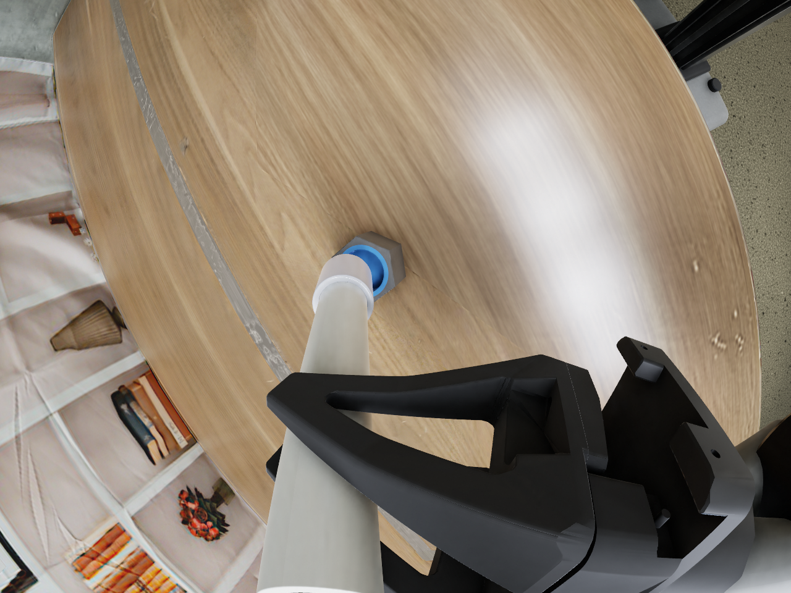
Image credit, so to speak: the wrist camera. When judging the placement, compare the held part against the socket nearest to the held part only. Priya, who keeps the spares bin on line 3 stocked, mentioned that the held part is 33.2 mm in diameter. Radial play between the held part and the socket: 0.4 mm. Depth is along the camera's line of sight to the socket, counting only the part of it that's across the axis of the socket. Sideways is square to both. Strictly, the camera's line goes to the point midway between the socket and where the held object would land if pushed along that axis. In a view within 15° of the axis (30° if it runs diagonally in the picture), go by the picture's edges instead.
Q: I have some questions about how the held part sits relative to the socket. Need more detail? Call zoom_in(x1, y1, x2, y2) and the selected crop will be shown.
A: zoom_in(200, 150, 480, 430)
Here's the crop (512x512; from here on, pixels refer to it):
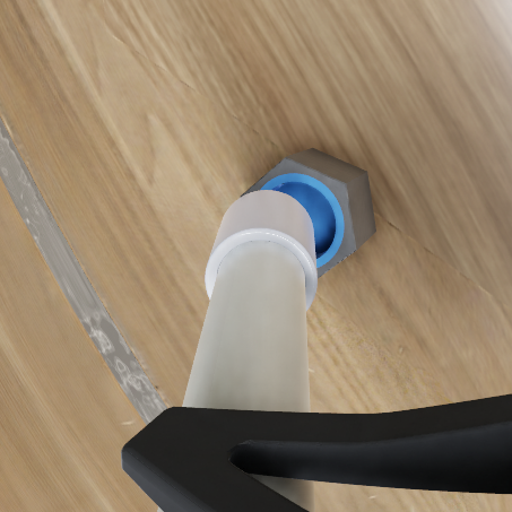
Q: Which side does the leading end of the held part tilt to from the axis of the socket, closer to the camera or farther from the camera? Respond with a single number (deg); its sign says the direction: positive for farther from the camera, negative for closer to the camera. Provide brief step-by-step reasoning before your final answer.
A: Leading end at (266,234)
50 mm back along its center line: (259,294)
If it were straight, that would be at (196,276)
The difference has a component of 37.5 px closer to the camera
At about 2.93 px/mm, that's 37.5 / 2.93 = 12.8 mm
Its rear end leans asin(12.8 / 50) = 15° that way, so its leading end points farther from the camera
Final answer: 15
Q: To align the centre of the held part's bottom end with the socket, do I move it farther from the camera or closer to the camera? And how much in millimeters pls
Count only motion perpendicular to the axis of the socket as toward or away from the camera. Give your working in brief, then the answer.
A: Leading end at (266,234), socket at (296,222)
Gap along the axis ≈ 36.2 mm
Pushed straight in, it lands at (303,212)
Its miss has a component of 11.3 px closer to the camera
Scale that way ≈ 2.23 px/mm
Offset = 11.3 / 2.23 = 5.1 mm
Final answer: Farther, 5.1 mm
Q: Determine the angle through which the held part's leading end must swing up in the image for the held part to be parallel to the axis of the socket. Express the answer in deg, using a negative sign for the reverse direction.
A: -16
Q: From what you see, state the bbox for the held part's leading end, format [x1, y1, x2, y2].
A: [220, 188, 313, 277]
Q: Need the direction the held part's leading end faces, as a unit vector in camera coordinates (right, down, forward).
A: [-0.09, -0.39, 0.92]
